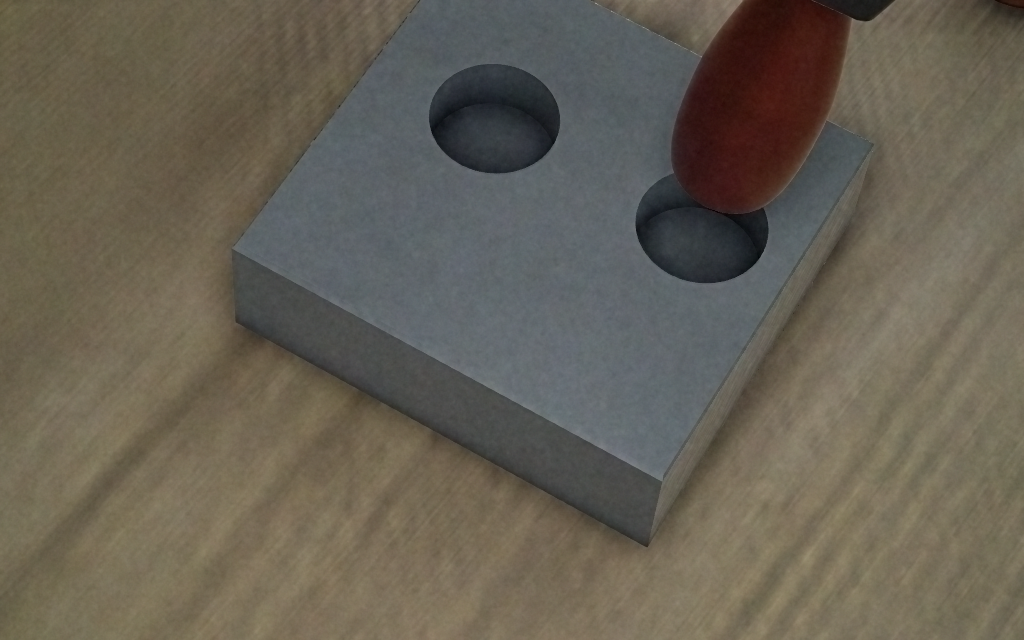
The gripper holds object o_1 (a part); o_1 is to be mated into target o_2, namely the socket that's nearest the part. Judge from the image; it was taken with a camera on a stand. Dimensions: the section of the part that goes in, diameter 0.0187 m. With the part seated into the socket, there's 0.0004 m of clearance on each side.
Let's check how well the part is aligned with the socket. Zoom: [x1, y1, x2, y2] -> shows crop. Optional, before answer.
[460, 0, 920, 460]
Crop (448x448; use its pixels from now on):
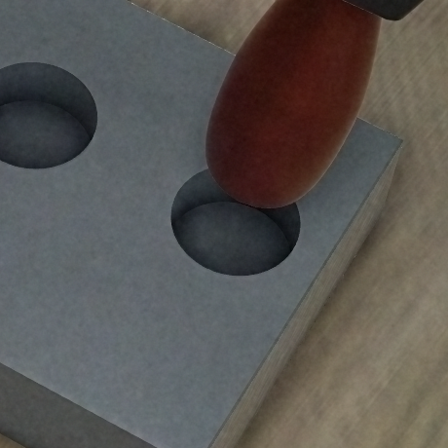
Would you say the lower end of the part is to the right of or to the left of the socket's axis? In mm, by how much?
right, 1.6 mm
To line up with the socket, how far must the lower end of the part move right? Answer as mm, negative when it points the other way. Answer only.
-1.6
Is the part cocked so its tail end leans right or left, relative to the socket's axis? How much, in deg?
right, 7.5°
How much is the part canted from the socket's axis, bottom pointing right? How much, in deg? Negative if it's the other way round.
-7.5
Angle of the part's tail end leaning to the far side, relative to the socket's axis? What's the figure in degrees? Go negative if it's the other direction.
-0.5
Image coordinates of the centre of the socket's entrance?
(235, 219)
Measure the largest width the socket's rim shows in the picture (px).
130 px
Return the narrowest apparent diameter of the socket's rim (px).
109 px
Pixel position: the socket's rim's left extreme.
(172, 205)
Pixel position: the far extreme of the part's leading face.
(270, 113)
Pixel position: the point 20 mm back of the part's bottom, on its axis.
(295, 87)
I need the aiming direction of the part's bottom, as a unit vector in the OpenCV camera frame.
[-0.18, 0.46, 0.87]
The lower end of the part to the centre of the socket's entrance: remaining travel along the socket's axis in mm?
17.5 mm
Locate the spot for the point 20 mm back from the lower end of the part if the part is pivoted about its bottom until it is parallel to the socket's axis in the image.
(277, 81)
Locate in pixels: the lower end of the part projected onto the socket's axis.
(249, 156)
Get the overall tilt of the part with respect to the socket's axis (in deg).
7.5°
